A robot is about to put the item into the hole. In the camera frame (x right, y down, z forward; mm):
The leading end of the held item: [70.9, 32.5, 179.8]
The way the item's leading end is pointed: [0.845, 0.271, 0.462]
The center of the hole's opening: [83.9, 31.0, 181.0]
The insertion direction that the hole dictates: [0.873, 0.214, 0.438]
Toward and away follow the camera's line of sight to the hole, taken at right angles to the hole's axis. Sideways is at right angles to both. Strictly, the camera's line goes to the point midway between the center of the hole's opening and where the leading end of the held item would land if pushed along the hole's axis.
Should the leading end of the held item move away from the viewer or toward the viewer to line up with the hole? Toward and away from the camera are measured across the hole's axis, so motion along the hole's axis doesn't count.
Toward

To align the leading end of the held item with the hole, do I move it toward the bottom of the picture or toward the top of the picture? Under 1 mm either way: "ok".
Up

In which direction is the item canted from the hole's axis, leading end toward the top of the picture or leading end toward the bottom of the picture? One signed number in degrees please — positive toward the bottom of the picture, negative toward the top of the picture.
3

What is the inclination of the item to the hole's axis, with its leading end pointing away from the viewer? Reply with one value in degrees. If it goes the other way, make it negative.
2
